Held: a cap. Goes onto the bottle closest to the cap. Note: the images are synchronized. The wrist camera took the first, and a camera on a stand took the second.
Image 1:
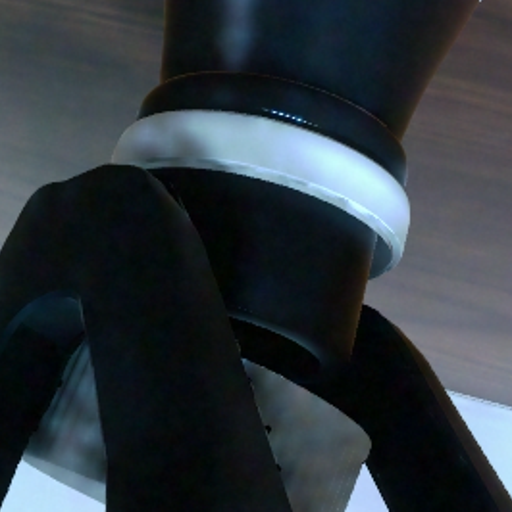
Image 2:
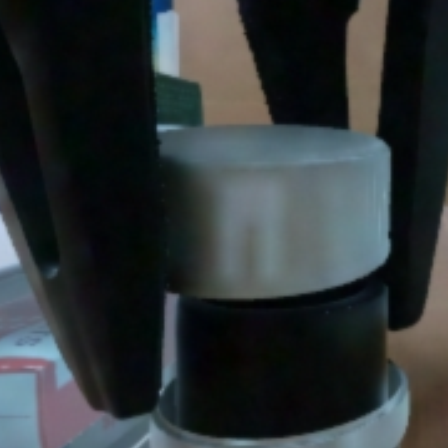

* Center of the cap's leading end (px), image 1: [213, 380]
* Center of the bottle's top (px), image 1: [218, 341]
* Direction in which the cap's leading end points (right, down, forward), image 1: [0.41, -0.87, 0.28]
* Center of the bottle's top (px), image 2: [285, 286]
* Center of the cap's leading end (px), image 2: [264, 249]
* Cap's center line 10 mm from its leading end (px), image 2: [264, 170]
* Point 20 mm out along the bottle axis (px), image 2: [284, 123]
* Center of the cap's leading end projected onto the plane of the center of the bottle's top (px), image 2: [264, 285]
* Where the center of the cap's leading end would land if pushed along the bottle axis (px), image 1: [224, 336]
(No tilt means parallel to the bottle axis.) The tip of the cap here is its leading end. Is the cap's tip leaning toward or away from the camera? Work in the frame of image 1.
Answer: It's leaning toward the camera.
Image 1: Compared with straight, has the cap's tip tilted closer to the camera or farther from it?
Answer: Closer to the camera.
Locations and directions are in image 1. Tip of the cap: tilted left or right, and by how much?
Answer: Right by 8°
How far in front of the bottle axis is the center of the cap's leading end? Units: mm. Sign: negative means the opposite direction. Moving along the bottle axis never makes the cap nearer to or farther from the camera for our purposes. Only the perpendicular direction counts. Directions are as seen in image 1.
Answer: 2.7
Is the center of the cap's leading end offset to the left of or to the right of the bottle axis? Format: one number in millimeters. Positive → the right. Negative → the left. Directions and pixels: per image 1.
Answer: 0.5
